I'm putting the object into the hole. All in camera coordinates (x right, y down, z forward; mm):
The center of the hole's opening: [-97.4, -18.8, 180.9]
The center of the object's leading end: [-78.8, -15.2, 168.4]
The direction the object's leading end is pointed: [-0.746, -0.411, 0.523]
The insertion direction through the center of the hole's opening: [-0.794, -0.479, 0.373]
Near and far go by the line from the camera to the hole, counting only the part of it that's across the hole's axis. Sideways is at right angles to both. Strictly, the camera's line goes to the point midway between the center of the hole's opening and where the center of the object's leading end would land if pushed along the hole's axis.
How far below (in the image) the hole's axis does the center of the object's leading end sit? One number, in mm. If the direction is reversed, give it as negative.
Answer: -5

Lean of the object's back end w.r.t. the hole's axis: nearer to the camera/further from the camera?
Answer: Nearer

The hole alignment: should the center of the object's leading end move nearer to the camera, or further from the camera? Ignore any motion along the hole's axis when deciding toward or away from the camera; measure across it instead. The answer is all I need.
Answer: Further
